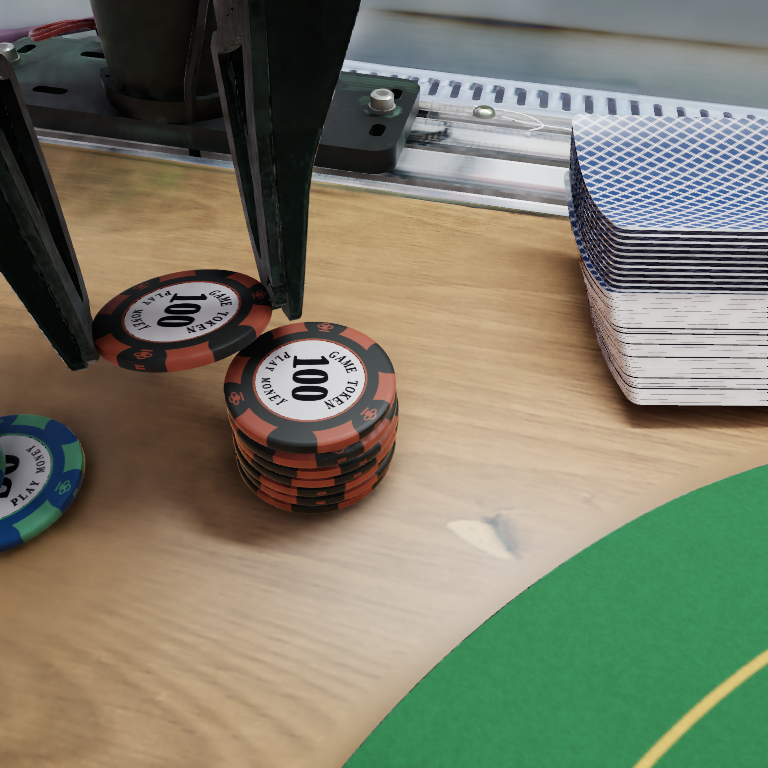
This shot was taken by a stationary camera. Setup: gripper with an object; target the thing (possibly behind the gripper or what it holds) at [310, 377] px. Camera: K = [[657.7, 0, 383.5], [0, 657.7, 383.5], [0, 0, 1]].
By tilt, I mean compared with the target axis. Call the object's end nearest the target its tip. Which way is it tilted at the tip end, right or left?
right

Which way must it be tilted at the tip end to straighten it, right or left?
left

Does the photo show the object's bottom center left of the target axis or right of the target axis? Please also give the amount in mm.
26 mm left

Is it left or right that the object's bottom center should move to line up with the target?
right

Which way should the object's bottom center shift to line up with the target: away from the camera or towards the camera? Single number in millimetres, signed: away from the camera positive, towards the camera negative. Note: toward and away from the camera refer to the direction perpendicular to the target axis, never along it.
-15

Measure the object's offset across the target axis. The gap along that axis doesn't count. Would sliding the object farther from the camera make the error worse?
Yes

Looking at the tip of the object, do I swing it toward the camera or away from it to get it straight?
Away

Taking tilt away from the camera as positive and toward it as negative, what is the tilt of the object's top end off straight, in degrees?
+10.0°
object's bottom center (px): (185, 321)
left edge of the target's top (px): (222, 391)
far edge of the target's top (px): (296, 320)
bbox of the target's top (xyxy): [222, 320, 396, 445]
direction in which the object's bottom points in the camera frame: [0.05, 0.79, 0.61]
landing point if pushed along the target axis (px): (193, 351)
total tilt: 10.2°
